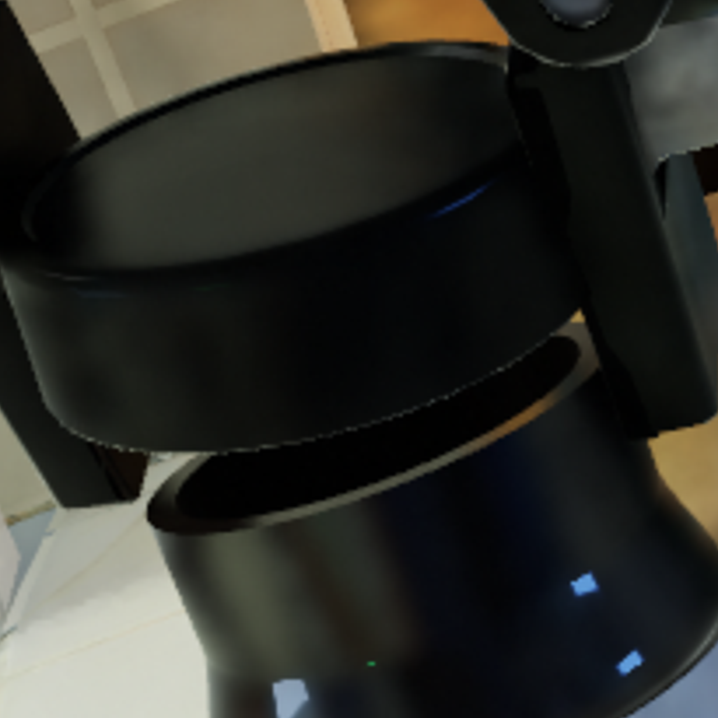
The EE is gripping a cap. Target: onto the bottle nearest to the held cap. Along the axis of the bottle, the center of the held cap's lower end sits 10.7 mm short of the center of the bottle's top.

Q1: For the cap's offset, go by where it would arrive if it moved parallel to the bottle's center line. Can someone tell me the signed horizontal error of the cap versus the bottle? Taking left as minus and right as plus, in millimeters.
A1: -0.7 mm
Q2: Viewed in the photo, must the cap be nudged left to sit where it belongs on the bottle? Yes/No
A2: No
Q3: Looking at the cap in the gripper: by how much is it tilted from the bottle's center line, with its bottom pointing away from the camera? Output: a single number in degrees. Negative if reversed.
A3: 11
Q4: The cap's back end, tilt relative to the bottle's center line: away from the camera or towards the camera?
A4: towards
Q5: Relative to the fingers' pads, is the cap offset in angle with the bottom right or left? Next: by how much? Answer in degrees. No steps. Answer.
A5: 0°
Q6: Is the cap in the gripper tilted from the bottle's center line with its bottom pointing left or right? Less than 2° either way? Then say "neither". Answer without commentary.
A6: left
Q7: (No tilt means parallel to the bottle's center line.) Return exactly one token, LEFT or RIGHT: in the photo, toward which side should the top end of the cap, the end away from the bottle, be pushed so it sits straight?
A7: LEFT
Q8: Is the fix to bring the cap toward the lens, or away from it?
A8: Away from the lens, 5.1 mm.
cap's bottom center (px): (324, 314)
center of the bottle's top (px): (376, 422)
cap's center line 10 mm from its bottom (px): (290, 195)
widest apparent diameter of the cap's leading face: 582 px
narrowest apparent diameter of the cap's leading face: 218 px
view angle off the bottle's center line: 76°
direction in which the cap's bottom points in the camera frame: [0.24, 0.87, 0.44]
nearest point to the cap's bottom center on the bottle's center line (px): (327, 299)
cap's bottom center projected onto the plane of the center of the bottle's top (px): (374, 440)
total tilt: 12°
